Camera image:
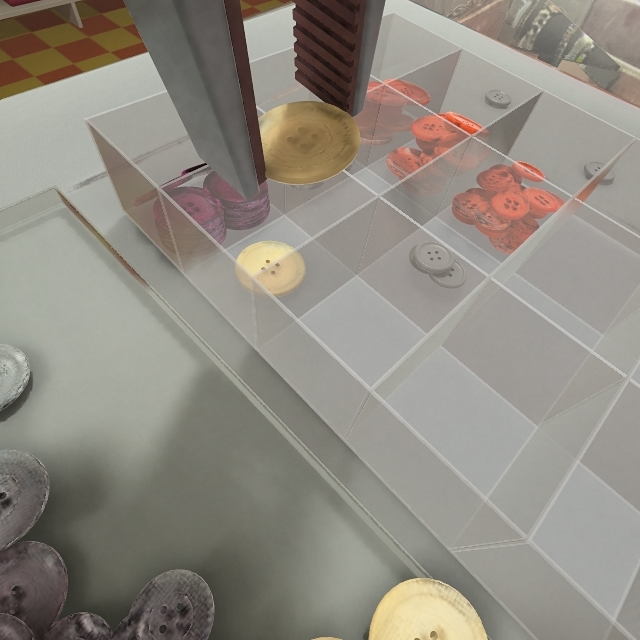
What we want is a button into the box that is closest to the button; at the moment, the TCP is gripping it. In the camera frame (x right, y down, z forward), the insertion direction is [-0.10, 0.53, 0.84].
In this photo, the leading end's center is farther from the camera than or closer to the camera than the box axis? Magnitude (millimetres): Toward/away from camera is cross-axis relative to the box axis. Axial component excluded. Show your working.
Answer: Leading end at (303, 146), box at (272, 192)
Gap along the axis ≈ 27.6 mm
Pushed straight in, it lands at (298, 223)
Its miss has a component of 29.4 px closer to the camera
Scale that way ≈ 2.11 px/mm
Offset = 29.4 / 2.11 = 13.9 mm
Answer: Closer, 13.9 mm
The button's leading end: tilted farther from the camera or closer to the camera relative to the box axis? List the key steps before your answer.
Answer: Leading end at (303, 146)
10 mm back along its center line: (299, 110)
If it were straight, that would be at (305, 109)
The difference has a component of 1.6 px closer to the camera
At about 2.34 px/mm, that's 1.6 / 2.34 = 0.7 mm
Its back end leans asin(0.7 / 10) = 4° that way, so its leading end points farther from the camera
Answer: Farther
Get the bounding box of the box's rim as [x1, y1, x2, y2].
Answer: [160, 130, 376, 275]
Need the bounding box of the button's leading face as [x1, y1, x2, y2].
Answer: [247, 110, 359, 186]
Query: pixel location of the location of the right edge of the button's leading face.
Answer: (359, 142)
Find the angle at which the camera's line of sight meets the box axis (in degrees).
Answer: 50°
